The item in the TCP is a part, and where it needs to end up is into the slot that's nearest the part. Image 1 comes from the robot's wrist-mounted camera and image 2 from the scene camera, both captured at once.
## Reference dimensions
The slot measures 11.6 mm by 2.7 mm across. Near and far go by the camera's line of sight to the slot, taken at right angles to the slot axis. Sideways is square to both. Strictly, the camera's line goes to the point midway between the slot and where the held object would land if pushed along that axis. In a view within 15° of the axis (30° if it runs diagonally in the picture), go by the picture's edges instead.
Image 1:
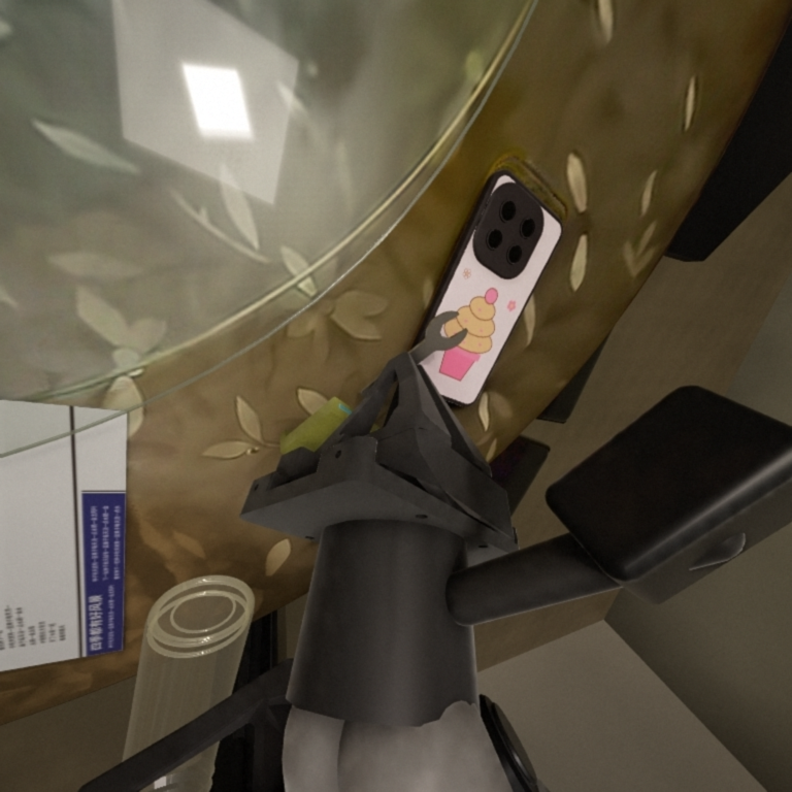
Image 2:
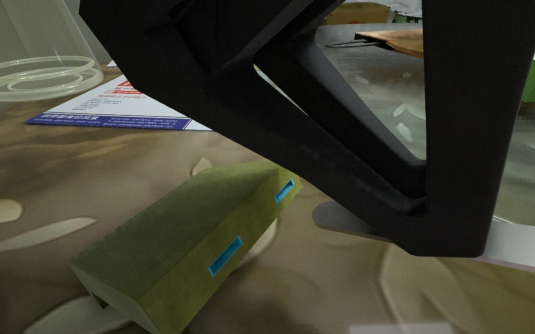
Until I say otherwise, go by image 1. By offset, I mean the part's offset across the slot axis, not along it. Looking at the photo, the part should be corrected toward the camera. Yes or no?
Yes
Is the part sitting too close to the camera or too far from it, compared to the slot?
Too far
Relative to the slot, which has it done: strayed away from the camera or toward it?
away
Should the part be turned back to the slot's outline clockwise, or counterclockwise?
clockwise
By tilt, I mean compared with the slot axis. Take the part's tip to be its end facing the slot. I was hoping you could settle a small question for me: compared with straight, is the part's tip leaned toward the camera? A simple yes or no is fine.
Yes
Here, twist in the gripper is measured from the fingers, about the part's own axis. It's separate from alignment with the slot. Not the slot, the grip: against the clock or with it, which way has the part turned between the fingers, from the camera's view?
against
